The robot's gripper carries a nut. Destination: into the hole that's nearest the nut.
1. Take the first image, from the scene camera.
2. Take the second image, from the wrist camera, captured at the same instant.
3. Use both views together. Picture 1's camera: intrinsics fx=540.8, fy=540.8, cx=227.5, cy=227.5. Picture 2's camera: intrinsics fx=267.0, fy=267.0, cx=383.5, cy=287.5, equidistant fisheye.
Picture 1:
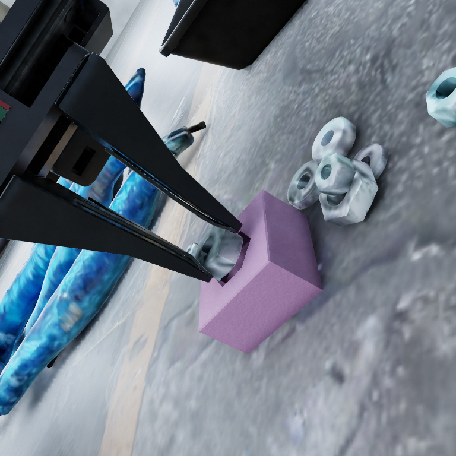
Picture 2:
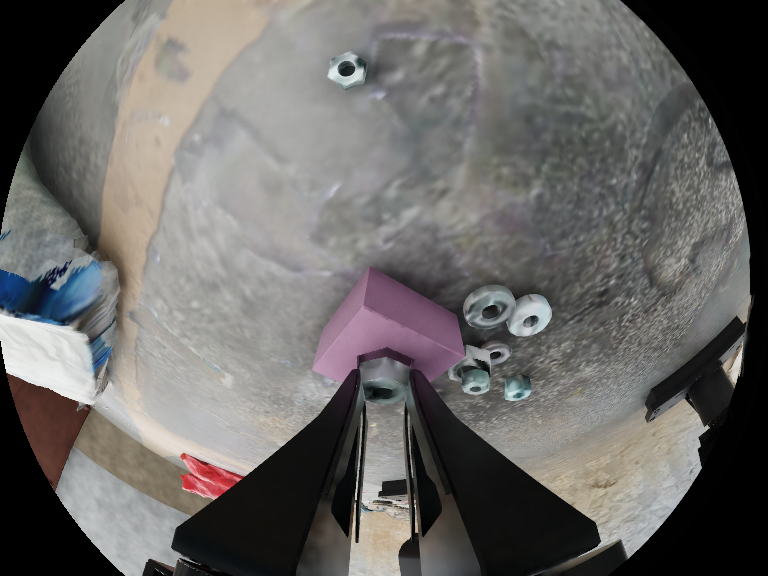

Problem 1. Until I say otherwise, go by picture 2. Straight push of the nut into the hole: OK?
Yes. It's lined up and straight, so slide it straight in.
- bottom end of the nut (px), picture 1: (228, 256)
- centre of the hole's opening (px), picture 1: (231, 258)
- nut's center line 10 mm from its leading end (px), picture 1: (207, 245)
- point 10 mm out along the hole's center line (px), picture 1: (210, 247)
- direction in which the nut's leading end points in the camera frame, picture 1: [0.81, 0.44, 0.38]
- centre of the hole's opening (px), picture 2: (384, 367)
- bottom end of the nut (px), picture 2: (384, 371)
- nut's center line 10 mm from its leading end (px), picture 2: (383, 393)
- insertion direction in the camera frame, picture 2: [0.05, -0.60, 0.80]
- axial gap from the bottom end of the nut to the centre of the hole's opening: 1.6 mm
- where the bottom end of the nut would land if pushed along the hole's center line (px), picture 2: (384, 368)
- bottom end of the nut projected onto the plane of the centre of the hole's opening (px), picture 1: (232, 258)
